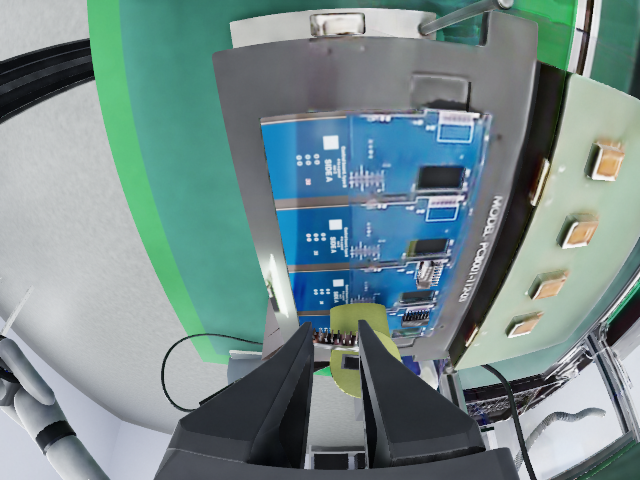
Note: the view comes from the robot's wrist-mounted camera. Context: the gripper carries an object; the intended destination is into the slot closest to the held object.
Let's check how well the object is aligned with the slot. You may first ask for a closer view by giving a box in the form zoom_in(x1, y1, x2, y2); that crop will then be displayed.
zoom_in(240, 250, 410, 420)
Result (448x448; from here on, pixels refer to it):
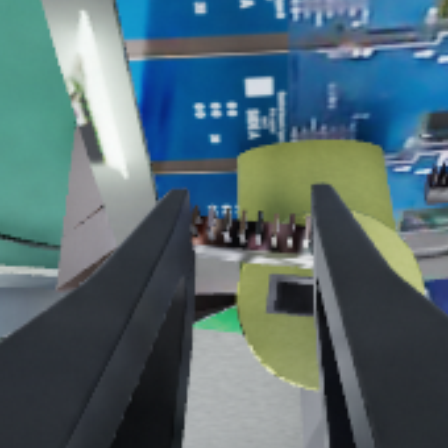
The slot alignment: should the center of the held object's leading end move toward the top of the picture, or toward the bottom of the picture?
down
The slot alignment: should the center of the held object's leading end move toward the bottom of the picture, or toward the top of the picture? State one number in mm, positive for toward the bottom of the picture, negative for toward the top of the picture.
+6.4
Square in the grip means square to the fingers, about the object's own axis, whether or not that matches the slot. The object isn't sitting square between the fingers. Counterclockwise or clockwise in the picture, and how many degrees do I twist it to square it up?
Counterclockwise, 7°
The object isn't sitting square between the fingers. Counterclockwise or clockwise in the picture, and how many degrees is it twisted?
Clockwise, 7°
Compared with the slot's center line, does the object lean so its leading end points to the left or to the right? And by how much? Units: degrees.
right, 2°
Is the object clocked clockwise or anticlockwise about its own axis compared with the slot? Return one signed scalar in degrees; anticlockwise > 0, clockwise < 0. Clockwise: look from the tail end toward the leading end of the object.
0
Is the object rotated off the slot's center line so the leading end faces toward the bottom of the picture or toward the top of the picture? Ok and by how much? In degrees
down, 6°
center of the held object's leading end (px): (253, 249)
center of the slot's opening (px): (331, 298)
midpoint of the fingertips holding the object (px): (252, 214)
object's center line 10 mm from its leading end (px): (251, 232)
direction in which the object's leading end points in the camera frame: [0.09, 0.59, 0.80]
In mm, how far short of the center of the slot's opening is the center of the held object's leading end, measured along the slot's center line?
Can't tell exactly when looking along the axis: about 15 to 32 mm. A side view would settle it.
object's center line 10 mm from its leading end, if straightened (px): (253, 239)
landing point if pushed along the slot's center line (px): (255, 271)
